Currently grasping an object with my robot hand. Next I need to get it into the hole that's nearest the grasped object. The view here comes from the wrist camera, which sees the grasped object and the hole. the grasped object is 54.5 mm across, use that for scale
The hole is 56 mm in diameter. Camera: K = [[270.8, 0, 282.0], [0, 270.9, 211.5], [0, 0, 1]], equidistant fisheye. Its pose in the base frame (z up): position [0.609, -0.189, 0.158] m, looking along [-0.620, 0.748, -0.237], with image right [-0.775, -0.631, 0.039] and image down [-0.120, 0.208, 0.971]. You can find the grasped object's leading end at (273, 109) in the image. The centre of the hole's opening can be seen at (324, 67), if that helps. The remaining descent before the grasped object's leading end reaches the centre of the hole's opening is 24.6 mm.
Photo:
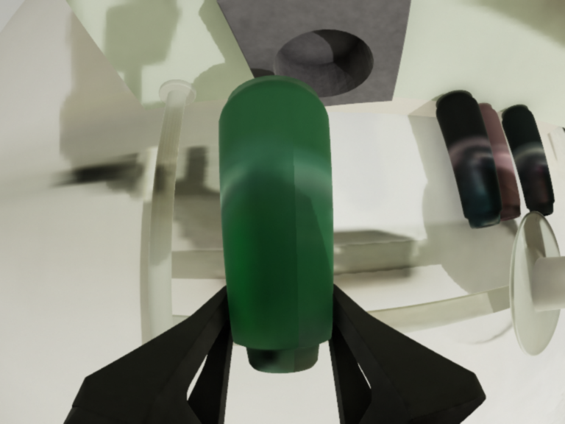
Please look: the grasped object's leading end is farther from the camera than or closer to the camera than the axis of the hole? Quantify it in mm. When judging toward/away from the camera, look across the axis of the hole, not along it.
Farther, 2.6 mm

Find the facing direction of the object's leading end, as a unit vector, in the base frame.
[-0.05, 0.07, -1.00]

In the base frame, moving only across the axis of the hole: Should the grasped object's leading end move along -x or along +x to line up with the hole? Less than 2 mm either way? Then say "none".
-x

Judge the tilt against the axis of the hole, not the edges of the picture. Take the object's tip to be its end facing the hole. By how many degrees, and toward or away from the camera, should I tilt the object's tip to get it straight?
5 degrees, toward the camera.

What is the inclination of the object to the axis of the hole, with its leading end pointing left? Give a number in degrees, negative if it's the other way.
+1

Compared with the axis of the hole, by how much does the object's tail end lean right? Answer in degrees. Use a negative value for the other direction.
+1

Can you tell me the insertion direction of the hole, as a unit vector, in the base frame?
[0.00, 0.00, -1.00]

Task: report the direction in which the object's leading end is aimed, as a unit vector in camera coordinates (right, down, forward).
[-0.04, -0.95, 0.32]

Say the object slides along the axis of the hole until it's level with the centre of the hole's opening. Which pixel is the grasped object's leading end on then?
(272, 74)
